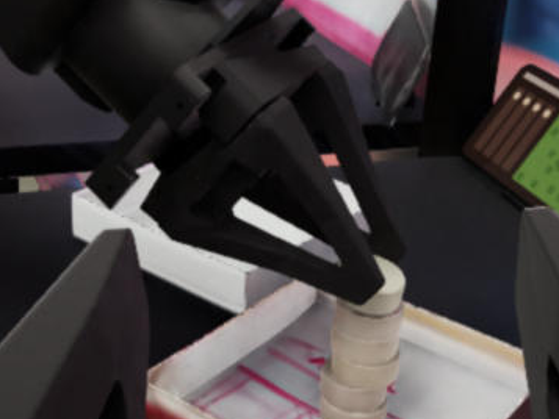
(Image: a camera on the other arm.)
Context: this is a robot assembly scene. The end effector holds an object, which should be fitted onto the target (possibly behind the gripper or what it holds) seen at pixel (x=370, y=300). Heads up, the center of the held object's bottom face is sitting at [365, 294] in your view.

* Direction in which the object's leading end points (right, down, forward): [-0.23, 0.91, 0.33]
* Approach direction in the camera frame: [-0.08, 0.96, 0.28]
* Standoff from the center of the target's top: 6.0 mm
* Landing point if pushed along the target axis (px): [364, 308]
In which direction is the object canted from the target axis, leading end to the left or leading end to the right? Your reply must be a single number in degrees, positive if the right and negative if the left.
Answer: -9.2
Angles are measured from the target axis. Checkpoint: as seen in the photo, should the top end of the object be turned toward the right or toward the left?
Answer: left
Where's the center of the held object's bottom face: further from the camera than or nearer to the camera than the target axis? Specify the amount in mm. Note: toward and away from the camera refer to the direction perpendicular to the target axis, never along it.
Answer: Nearer, 6.9 mm
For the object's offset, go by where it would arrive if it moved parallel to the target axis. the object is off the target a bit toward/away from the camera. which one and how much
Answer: toward, 6.9 mm
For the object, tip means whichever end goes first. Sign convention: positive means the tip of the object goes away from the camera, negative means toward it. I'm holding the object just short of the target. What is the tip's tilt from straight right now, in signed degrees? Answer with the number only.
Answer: 2.8
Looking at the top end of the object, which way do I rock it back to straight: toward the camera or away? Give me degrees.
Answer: Away from the camera, 2.8°
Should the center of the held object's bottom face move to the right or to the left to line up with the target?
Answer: Right
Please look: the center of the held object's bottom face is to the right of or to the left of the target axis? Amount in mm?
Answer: Left, 2.0 mm
